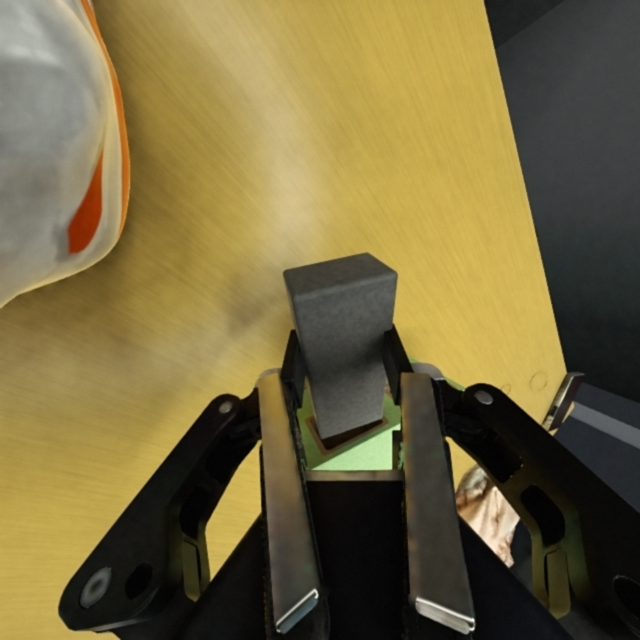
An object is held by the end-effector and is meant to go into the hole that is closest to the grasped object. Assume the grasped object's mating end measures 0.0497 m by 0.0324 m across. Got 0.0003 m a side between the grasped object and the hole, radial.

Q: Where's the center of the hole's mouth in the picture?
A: [345, 421]

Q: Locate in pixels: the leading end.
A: [345, 411]

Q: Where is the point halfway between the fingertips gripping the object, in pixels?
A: [342, 336]

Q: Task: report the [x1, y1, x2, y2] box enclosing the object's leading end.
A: [311, 386, 383, 440]

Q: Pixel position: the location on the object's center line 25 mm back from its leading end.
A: [343, 392]

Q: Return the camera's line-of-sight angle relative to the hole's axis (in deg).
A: 44

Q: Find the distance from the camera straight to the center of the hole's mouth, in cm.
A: 19.7 cm

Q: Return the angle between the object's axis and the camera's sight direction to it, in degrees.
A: 31

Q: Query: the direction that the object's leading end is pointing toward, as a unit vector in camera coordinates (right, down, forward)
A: [0.11, 0.80, 0.58]

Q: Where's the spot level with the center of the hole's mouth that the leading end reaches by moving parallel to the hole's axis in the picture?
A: [346, 418]

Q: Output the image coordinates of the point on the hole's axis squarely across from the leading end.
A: [345, 413]

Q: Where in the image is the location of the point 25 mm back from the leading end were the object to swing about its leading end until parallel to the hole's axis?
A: [343, 385]

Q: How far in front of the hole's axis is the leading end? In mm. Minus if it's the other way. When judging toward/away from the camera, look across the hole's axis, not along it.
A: -3

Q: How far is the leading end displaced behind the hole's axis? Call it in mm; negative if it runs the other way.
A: 3

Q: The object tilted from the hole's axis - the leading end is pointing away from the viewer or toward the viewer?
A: away

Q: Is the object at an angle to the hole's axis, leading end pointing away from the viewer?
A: yes

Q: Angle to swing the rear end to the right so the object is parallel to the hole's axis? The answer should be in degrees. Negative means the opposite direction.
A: 0

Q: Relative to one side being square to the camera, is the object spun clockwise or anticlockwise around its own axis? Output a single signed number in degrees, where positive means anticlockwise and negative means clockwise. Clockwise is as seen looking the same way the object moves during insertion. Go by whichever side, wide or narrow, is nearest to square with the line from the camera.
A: 16

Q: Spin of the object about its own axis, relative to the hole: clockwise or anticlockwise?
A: clockwise

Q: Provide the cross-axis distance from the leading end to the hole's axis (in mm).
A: 3
